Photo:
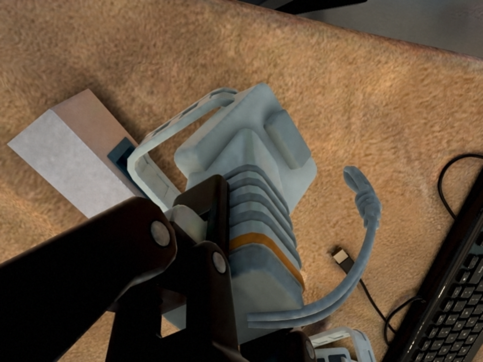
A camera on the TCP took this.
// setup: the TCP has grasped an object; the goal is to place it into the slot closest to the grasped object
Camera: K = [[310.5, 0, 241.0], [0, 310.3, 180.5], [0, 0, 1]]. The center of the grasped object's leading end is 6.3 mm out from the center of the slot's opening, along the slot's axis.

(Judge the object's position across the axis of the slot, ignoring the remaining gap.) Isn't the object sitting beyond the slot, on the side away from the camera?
No

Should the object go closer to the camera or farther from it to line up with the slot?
Farther

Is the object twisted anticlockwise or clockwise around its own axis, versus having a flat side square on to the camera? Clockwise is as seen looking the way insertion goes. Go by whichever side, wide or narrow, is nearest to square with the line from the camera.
Anticlockwise

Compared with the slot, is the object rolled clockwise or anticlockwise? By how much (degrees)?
0°

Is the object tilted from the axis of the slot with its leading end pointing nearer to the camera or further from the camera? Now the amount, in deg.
Nearer, 1°

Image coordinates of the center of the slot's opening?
(163, 196)

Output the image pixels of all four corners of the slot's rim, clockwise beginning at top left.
(131, 144), (201, 223), (195, 246), (115, 162)

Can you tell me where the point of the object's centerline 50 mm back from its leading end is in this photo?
(230, 161)

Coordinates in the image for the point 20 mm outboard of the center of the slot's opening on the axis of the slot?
(186, 183)

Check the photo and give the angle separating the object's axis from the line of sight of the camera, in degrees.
60°

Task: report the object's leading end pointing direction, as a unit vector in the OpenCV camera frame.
[-0.84, 0.46, 0.29]

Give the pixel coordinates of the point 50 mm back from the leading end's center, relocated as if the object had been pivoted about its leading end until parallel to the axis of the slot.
(230, 161)

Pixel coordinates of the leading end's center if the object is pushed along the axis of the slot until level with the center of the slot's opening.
(158, 203)

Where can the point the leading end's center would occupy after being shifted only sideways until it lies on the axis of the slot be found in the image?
(170, 192)

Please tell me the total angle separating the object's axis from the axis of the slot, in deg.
1°
